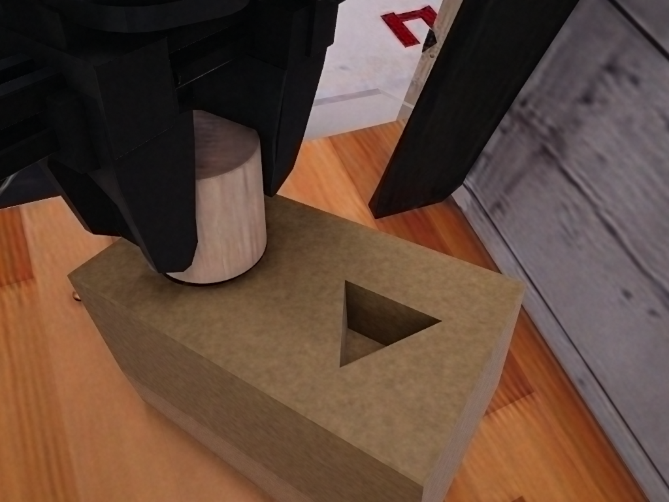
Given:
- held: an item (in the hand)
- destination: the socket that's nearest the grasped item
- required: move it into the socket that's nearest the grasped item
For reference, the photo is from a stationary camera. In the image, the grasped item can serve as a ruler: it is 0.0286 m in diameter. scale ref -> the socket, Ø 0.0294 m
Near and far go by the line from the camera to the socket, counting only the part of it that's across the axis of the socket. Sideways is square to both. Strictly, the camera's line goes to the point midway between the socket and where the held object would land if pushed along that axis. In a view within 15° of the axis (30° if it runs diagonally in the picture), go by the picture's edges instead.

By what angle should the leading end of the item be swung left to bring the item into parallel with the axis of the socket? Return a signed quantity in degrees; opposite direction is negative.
-5

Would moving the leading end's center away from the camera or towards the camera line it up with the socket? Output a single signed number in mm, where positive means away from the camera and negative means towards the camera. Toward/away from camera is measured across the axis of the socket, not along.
3

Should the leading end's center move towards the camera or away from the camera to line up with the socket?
away

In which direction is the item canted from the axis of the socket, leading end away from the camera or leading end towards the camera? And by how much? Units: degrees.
away, 4°

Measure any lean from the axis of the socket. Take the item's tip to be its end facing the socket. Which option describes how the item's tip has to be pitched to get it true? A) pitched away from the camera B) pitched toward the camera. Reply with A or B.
B
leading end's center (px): (210, 243)
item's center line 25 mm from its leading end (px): (196, 161)
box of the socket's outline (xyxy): [156, 213, 267, 286]
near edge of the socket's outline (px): (223, 283)
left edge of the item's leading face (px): (153, 255)
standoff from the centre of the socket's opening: 4 mm
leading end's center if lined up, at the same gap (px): (209, 236)
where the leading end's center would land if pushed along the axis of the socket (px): (213, 254)
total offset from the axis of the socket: 3 mm
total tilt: 6°
